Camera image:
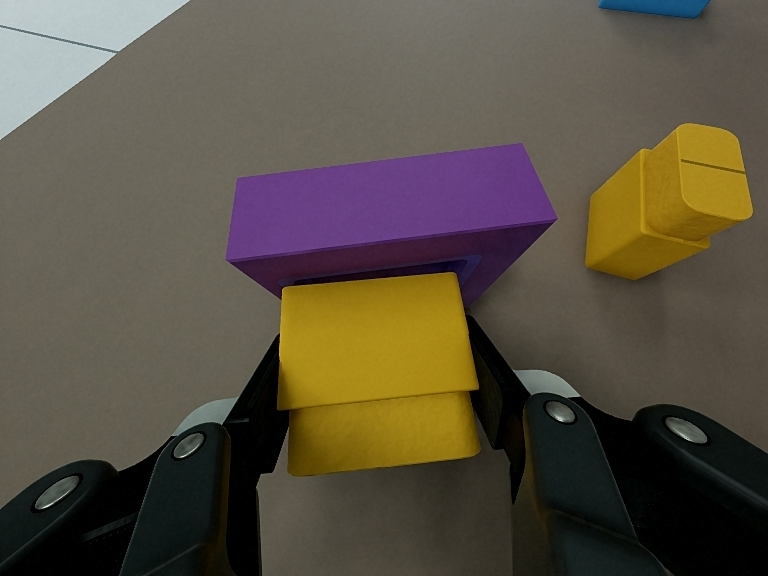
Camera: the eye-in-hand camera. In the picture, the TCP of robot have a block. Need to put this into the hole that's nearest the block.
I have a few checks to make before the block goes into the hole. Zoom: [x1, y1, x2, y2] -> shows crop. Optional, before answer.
[220, 70, 630, 480]
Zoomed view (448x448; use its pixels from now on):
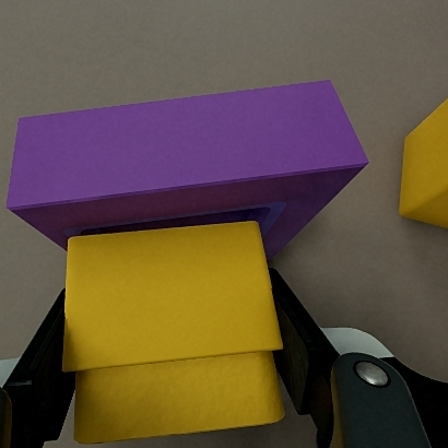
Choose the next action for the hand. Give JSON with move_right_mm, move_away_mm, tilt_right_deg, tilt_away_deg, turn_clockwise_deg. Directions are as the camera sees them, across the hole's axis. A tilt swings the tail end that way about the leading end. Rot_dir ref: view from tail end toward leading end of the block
{"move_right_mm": 4.6, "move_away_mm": 0.0, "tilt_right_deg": 1, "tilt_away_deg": 0, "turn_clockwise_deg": -2}
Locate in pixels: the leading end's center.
(166, 244)
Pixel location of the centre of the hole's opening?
(177, 236)
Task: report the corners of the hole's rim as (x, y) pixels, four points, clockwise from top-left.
(77, 230), (273, 205), (251, 241), (106, 259)
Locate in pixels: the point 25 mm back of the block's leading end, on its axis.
(171, 313)
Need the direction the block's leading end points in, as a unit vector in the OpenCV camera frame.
[-0.10, -0.93, 0.36]
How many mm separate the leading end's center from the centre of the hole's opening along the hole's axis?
2.6 mm
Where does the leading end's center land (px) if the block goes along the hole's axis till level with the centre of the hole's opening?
(165, 237)
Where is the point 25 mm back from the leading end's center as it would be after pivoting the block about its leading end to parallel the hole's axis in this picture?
(173, 313)
